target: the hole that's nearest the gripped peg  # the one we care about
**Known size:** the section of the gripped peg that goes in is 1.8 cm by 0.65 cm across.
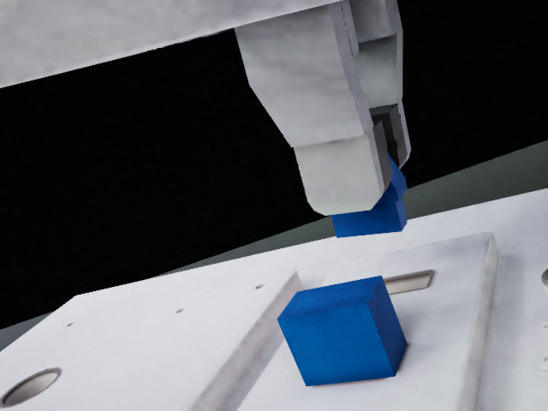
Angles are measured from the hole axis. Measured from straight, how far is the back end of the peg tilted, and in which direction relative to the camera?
2°, toward the camera

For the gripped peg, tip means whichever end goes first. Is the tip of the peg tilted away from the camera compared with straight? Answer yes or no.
yes

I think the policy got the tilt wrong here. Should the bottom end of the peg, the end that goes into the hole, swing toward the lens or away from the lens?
toward

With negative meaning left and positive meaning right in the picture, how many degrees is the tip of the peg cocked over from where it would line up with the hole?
-7°
